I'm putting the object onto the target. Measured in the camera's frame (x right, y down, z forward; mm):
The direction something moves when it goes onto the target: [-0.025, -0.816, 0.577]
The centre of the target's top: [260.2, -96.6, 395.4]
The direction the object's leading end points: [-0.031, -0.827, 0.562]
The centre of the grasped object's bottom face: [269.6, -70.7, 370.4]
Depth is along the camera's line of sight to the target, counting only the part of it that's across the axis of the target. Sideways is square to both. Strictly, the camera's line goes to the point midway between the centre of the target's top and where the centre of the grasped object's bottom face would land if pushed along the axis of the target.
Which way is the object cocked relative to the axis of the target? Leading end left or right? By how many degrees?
Right, 1°
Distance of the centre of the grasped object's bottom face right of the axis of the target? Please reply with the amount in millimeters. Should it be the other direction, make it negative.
9.8
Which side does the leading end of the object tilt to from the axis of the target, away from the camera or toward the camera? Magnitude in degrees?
Toward, 1°
